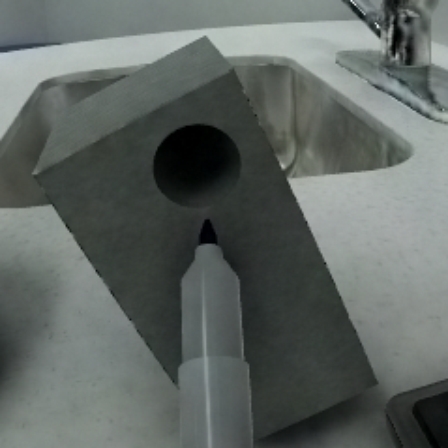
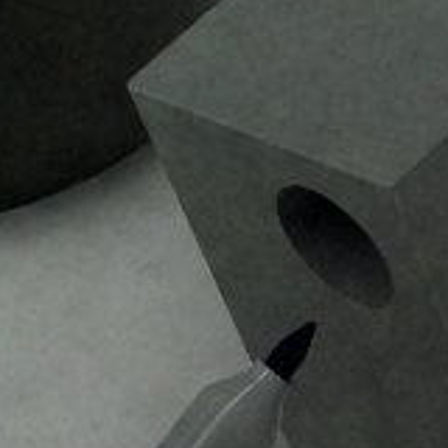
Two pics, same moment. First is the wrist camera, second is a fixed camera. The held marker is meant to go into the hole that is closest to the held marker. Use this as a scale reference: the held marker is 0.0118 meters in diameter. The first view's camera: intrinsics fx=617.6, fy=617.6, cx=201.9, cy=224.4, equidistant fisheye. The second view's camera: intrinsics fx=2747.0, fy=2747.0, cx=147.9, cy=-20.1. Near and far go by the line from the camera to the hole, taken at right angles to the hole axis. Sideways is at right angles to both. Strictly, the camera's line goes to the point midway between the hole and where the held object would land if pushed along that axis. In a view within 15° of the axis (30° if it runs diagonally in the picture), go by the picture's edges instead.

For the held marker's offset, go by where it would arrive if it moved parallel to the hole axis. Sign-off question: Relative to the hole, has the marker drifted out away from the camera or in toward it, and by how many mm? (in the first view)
Out away from the camera, 9.0 mm
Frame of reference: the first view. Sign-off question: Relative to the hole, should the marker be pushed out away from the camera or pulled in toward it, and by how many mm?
In toward the camera, 9.0 mm
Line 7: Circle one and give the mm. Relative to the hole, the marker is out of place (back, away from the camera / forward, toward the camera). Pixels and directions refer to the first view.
Back, away from the camera, 9.0 mm
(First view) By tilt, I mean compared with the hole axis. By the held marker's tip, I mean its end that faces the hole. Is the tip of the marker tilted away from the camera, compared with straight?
No
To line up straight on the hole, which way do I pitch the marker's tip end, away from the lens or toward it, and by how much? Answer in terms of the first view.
Away from the lens, 31°
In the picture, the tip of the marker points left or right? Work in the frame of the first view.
right
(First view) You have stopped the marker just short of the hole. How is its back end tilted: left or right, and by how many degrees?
Left, 11°
